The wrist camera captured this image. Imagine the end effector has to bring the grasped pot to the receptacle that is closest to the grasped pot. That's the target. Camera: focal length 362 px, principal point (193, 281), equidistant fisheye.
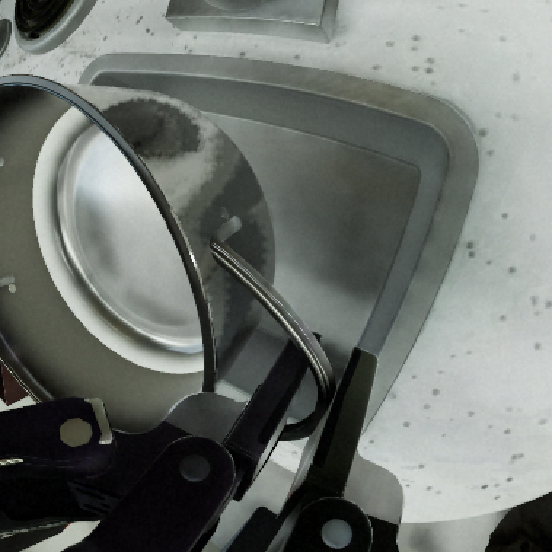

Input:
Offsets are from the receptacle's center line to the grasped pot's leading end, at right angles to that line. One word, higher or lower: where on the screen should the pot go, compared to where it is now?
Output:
higher
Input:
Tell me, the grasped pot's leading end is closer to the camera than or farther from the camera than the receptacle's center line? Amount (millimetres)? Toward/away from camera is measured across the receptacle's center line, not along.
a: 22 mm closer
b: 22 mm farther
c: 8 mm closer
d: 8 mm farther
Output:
c
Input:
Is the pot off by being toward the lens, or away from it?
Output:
Toward the lens, 8 mm.
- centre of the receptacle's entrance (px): (194, 222)
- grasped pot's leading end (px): (147, 233)
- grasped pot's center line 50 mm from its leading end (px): (54, 281)
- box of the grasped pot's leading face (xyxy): [67, 108, 264, 339]
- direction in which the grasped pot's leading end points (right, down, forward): [0.52, -0.40, 0.75]
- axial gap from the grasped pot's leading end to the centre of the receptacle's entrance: 48 mm
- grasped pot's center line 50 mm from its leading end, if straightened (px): (47, 244)
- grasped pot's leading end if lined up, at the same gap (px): (133, 226)
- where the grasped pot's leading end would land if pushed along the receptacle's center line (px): (206, 228)
